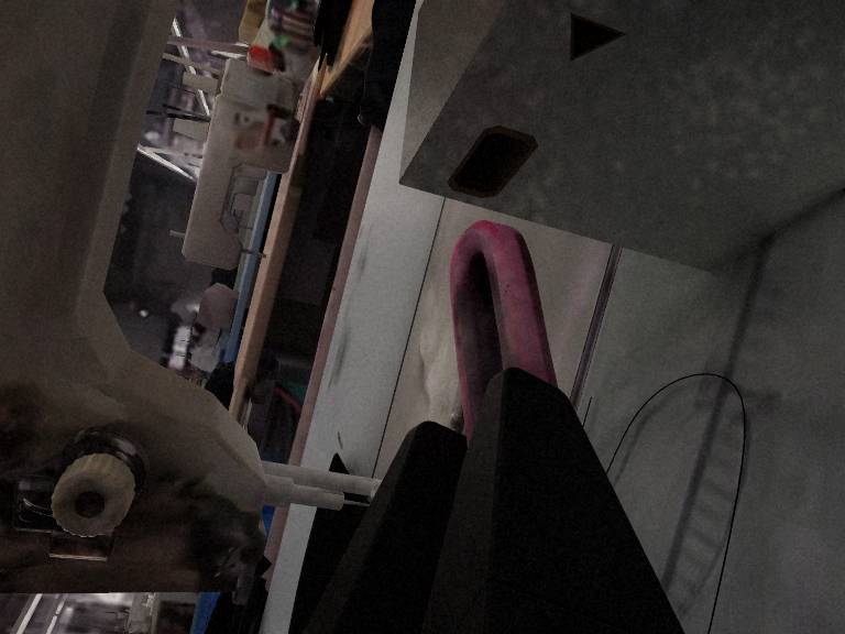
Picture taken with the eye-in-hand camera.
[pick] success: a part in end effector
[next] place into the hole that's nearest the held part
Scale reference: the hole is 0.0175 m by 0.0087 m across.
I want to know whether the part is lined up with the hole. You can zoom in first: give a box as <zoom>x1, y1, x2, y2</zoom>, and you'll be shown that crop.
<zoom>300, 0, 740, 440</zoom>
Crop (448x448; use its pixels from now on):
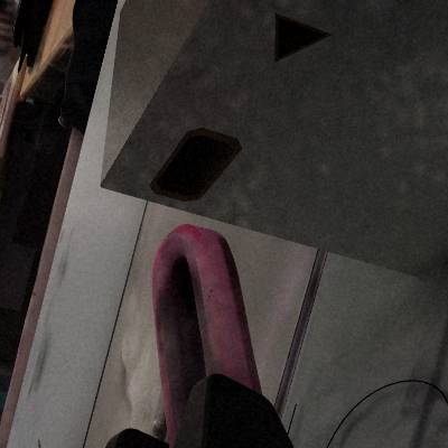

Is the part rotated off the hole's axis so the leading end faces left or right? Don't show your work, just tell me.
Left

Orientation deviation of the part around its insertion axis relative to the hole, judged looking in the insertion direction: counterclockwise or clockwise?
clockwise

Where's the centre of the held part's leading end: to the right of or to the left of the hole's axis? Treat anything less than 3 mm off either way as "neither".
neither

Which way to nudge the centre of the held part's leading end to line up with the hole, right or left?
Right

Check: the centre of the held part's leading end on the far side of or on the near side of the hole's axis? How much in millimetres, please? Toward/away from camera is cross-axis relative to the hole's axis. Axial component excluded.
Near side, 3.3 mm

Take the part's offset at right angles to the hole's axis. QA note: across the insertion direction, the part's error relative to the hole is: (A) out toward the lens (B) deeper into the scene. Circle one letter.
A
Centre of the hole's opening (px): (193, 167)
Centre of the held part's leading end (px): (184, 232)
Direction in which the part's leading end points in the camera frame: [-0.11, -0.90, 0.43]
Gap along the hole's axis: 16.0 mm
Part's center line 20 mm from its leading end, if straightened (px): (178, 341)
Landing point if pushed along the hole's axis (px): (188, 156)
